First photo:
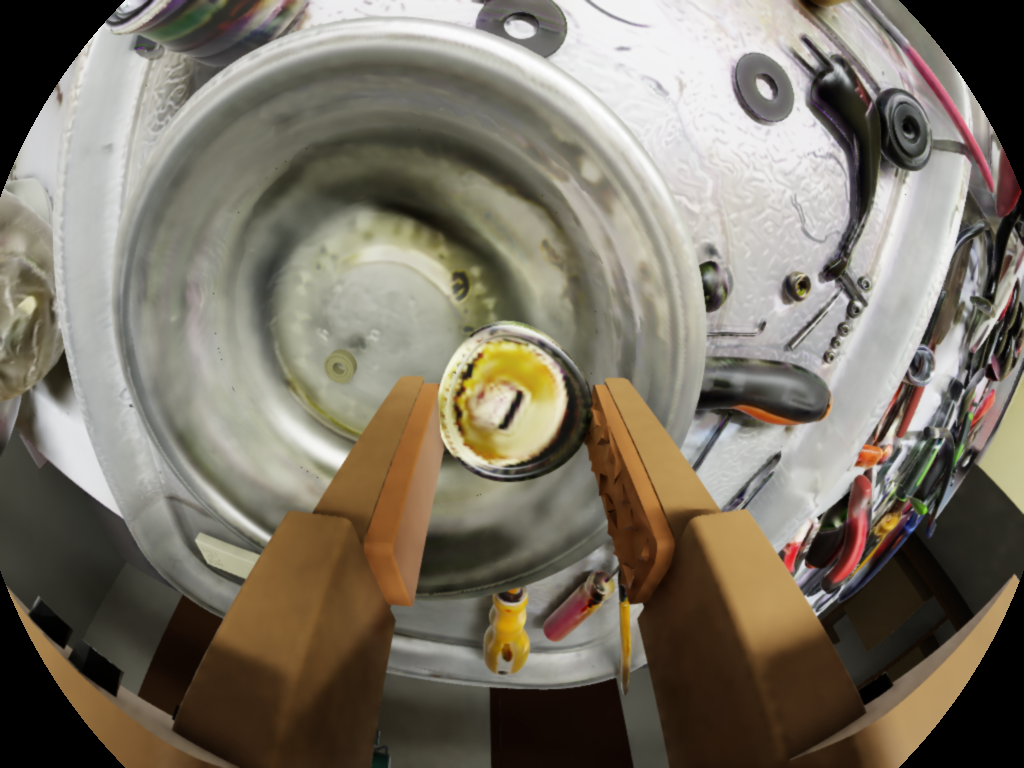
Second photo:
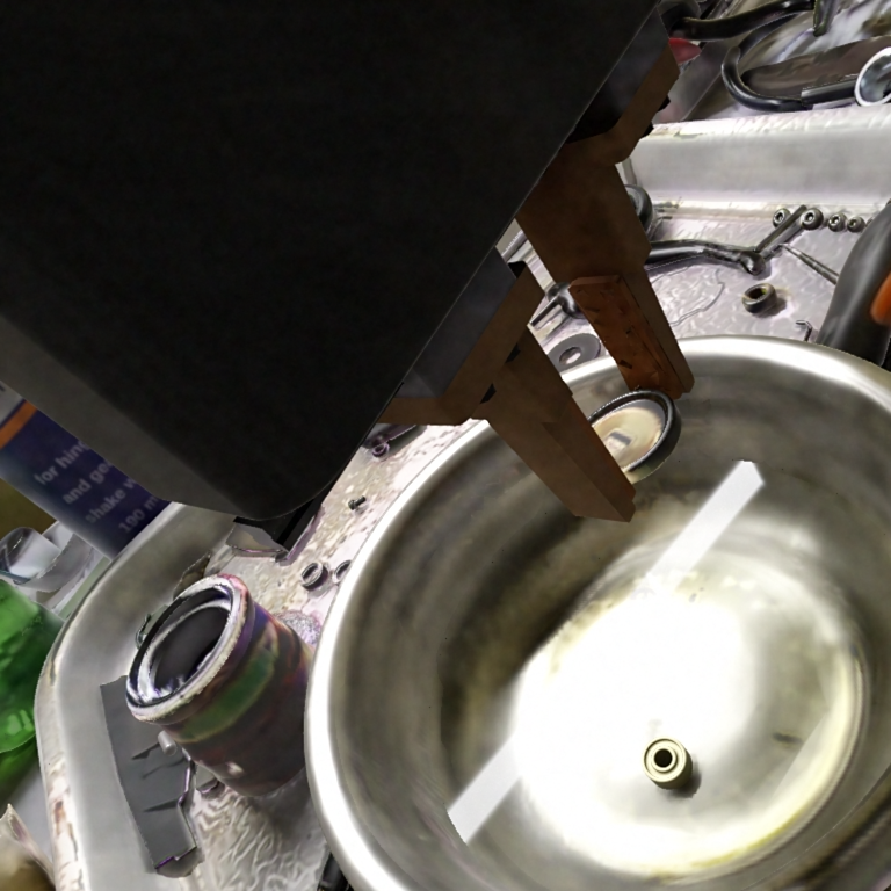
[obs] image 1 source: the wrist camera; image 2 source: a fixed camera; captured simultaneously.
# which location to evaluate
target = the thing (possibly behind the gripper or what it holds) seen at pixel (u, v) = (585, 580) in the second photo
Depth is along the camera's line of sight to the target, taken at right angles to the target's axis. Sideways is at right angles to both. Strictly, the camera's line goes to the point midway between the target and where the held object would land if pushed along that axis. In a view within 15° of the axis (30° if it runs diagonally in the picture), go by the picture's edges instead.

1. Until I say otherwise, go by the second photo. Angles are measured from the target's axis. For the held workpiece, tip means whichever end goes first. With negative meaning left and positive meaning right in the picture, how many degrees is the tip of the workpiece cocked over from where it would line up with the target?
6°
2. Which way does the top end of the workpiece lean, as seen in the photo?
Left
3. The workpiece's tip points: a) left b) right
b
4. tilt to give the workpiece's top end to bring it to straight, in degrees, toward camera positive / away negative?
+6°
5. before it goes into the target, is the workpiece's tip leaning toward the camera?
yes
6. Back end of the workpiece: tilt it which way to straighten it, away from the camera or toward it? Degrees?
Toward the camera, 6°
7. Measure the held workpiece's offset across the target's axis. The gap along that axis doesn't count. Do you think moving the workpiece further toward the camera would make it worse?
No
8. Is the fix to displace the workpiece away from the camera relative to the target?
No
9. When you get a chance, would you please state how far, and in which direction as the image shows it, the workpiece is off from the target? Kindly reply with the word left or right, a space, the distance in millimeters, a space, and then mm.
right 22.6 mm
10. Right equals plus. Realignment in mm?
-22.6 mm
